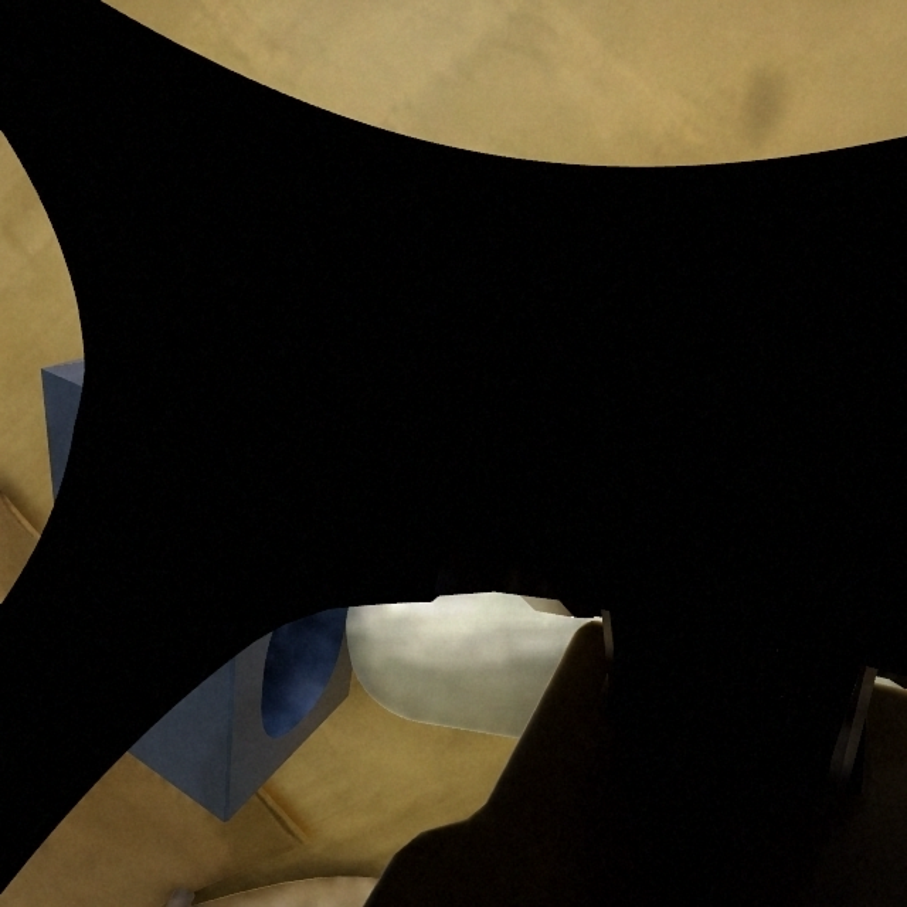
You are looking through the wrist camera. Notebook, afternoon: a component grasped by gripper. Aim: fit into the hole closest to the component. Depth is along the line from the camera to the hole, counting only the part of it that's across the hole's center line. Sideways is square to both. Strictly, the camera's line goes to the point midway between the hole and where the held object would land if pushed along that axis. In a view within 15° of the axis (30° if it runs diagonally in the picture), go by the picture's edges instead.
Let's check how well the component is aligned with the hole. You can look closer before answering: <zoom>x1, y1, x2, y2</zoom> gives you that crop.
<zoom>180, 500, 580, 900</zoom>
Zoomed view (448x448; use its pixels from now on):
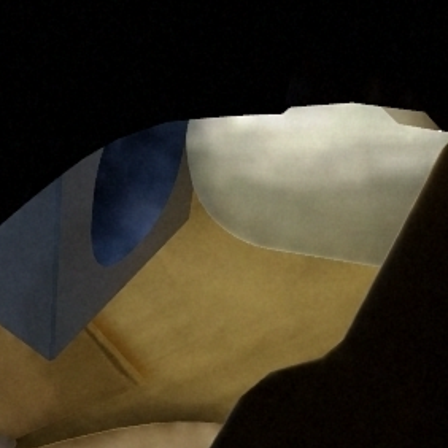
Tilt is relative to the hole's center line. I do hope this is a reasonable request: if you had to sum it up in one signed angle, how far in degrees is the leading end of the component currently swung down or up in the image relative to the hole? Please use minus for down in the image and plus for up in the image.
-18.4°
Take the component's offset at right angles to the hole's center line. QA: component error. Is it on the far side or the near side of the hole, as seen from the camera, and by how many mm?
Far side, 2 mm
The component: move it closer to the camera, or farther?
Closer
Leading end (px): [191, 144]
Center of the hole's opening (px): [143, 167]
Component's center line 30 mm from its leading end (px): [382, 166]
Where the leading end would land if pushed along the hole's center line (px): [168, 132]
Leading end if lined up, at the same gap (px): [167, 180]
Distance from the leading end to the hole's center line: 6 mm
